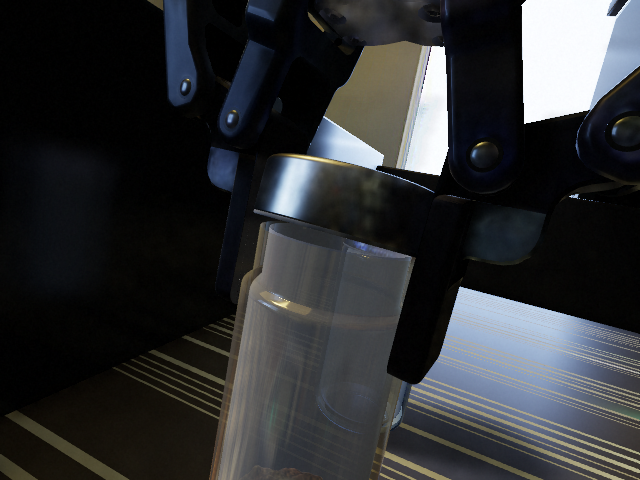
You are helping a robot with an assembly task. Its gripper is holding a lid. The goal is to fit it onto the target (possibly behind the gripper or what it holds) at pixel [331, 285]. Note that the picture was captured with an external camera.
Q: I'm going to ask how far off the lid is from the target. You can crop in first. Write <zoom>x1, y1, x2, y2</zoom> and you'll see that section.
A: <zoom>140, 110, 470, 440</zoom>
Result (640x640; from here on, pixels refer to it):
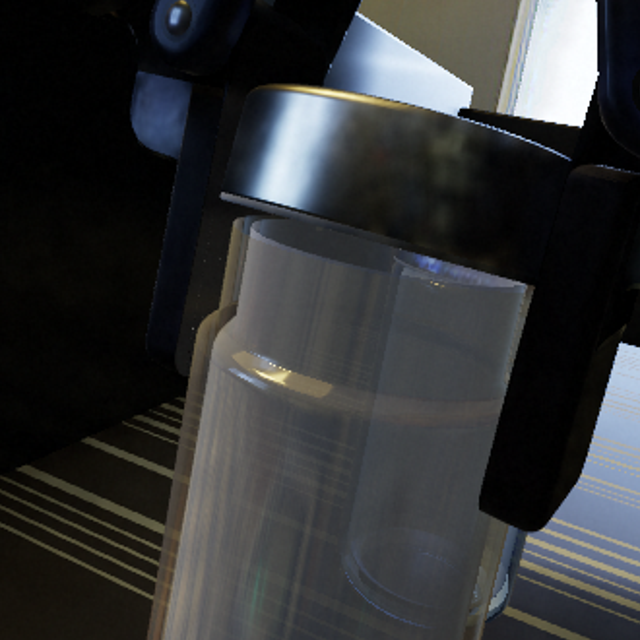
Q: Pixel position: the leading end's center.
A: x=393, y=247
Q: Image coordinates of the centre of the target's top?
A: x=370, y=339
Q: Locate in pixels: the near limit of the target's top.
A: x=359, y=394
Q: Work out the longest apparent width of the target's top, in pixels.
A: 335
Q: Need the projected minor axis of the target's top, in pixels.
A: 91
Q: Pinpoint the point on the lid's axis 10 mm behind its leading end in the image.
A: x=414, y=169
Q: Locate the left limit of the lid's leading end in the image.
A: x=223, y=199
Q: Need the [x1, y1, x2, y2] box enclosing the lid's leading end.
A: [219, 198, 571, 296]
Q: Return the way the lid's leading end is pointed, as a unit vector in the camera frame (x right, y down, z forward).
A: [-0.27, 0.96, 0.02]
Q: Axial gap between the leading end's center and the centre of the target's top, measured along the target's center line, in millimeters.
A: 12.2 mm
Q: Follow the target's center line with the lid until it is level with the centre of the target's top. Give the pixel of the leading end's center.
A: x=374, y=340
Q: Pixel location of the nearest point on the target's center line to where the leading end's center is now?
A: x=389, y=246
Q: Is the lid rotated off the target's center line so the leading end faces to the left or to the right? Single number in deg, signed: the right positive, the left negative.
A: -4
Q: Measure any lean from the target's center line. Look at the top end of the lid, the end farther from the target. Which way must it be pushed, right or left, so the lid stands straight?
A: Left
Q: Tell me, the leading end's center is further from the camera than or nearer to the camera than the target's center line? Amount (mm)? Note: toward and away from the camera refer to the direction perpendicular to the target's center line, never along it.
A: 0.2 mm nearer
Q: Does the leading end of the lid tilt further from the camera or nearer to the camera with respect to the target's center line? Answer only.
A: nearer
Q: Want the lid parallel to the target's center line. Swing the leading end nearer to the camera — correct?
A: no
